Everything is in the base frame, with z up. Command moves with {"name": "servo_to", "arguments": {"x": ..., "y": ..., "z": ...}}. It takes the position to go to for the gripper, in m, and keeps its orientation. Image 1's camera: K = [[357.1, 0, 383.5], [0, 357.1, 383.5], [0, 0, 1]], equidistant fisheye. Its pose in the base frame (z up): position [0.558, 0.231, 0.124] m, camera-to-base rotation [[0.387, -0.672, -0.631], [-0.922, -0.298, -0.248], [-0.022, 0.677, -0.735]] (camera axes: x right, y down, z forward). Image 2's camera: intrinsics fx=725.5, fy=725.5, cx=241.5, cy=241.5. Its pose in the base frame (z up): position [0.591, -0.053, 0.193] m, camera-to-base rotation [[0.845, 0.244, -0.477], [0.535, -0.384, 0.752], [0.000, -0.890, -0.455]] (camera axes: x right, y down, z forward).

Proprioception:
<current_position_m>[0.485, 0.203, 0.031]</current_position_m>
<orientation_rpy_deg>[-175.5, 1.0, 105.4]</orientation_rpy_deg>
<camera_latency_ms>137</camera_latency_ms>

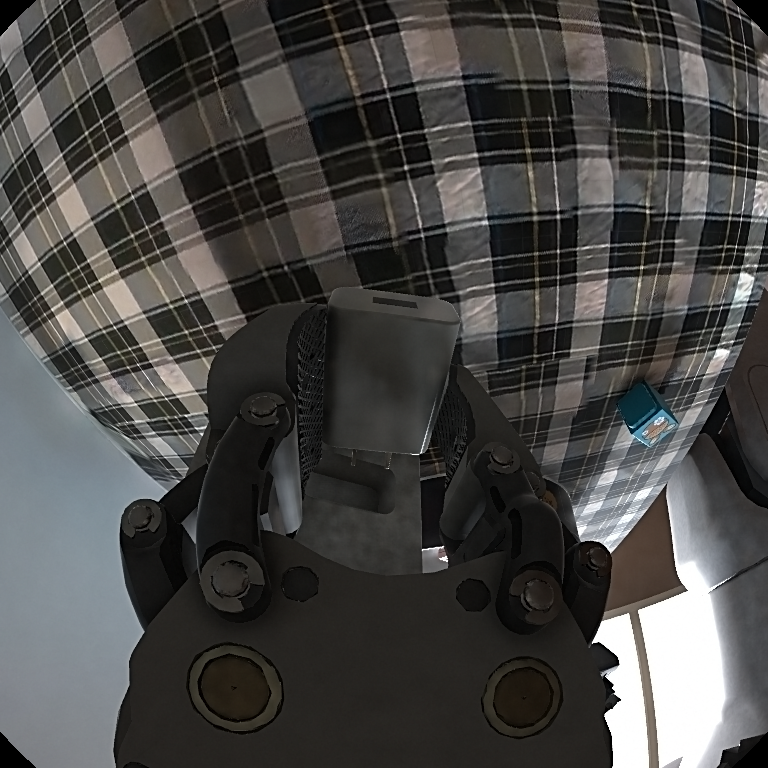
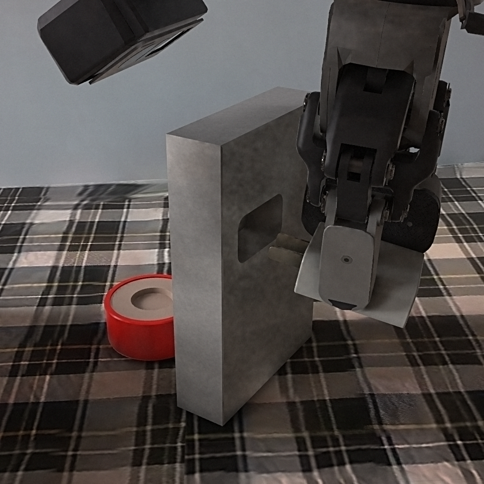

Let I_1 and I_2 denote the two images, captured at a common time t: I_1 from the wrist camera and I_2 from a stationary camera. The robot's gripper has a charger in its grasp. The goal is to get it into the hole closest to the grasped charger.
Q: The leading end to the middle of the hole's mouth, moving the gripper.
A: {"name": "servo_to", "arguments": {"x": 0.476, "y": 0.208, "z": 0.035}}

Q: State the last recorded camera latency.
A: 137 ms
